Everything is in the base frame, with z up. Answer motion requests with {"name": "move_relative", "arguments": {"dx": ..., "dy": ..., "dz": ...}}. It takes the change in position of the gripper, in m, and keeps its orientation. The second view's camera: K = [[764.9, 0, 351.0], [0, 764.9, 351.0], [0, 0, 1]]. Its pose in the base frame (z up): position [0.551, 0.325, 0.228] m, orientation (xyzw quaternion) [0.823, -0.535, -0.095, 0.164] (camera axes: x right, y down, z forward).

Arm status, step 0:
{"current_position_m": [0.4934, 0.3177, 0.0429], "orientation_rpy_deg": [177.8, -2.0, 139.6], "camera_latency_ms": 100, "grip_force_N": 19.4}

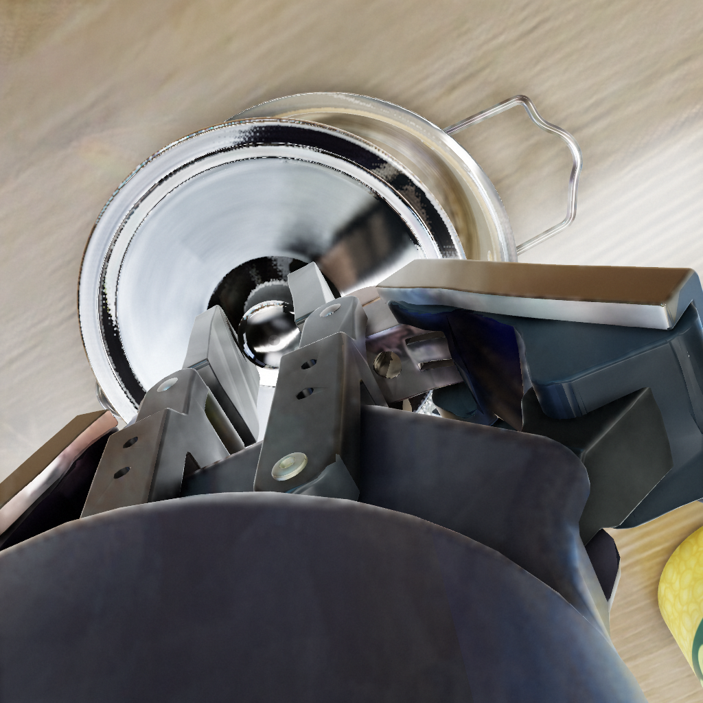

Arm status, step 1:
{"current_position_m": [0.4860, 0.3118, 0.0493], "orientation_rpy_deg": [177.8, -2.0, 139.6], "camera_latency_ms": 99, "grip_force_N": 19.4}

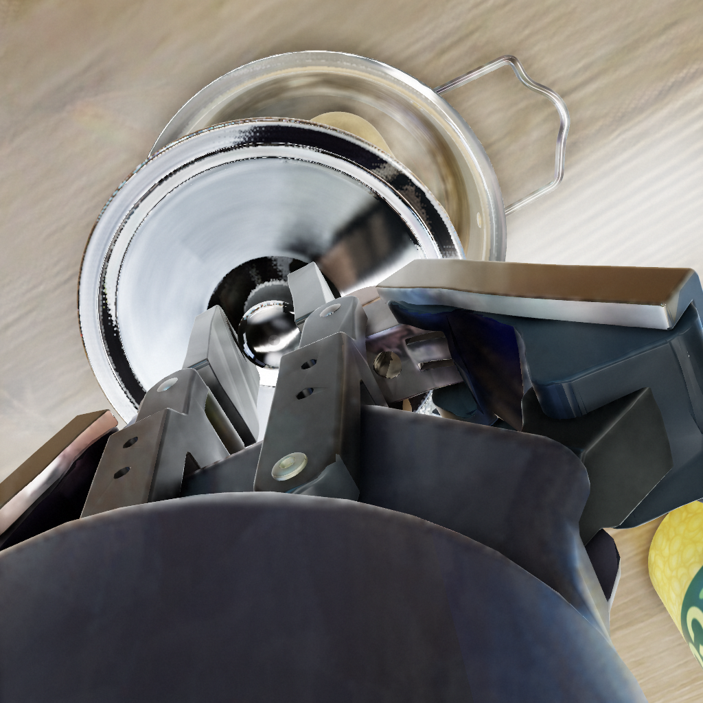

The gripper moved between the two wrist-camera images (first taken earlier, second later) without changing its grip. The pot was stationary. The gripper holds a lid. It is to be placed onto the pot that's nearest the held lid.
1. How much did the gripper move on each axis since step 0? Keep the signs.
[-0.0074, -0.0059, 0.0064]
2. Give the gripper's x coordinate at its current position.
0.4860
